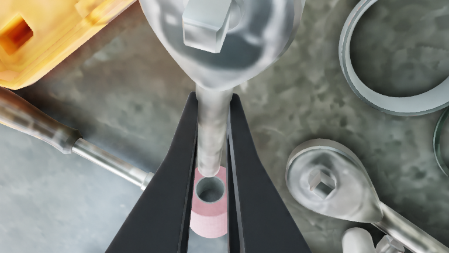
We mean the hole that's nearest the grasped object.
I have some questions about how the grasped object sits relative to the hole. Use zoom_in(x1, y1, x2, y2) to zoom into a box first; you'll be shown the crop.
zoom_in(130, 80, 260, 210)
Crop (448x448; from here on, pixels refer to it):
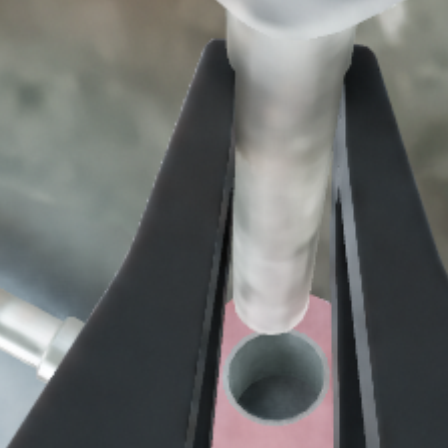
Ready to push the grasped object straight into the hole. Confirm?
Not yet. Swing the grasped object's rear end 3 degrees left and 10 degrees farther from the camera, pivoting on its leading end. Then push it straight in.
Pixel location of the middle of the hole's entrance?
(276, 375)
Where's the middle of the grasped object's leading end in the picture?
(271, 301)
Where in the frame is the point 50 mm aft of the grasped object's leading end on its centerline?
(280, 176)
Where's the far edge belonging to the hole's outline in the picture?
(273, 331)
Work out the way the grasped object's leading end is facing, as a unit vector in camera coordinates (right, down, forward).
[-0.07, 0.43, 0.90]
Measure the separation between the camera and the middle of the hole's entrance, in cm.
23.6 cm
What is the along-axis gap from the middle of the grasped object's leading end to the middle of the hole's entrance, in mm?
29 mm
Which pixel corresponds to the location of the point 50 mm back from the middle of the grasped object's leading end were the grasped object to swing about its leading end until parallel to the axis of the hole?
(258, 120)
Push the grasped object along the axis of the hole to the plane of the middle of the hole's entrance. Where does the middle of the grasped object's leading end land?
(276, 376)
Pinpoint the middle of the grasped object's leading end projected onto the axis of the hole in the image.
(271, 299)
